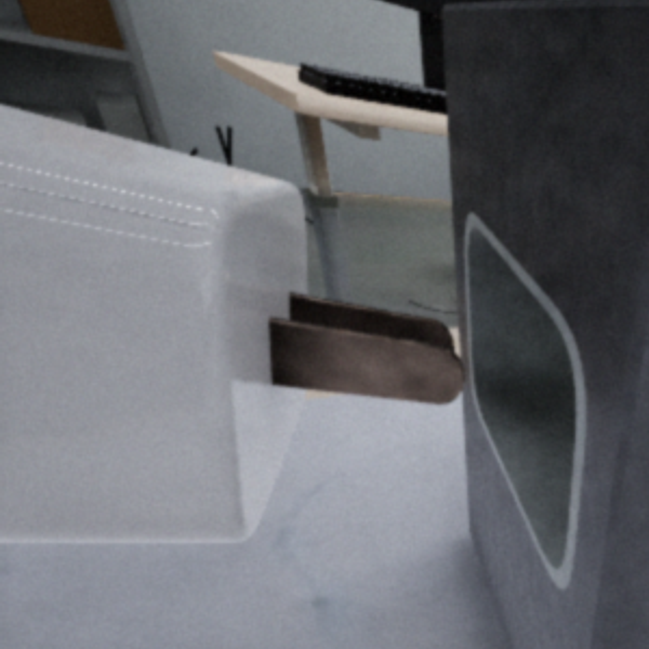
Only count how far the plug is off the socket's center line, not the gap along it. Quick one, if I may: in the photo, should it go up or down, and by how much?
Down, 3 mm
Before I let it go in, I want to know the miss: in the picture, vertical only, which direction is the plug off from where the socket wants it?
Up
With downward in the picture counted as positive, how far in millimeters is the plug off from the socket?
-3 mm
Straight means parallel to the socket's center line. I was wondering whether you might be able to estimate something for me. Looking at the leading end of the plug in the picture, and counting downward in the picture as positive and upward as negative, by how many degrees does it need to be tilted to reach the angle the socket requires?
-10°
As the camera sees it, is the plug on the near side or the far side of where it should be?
the near side
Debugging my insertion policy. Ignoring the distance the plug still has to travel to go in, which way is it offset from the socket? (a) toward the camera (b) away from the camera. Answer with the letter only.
a
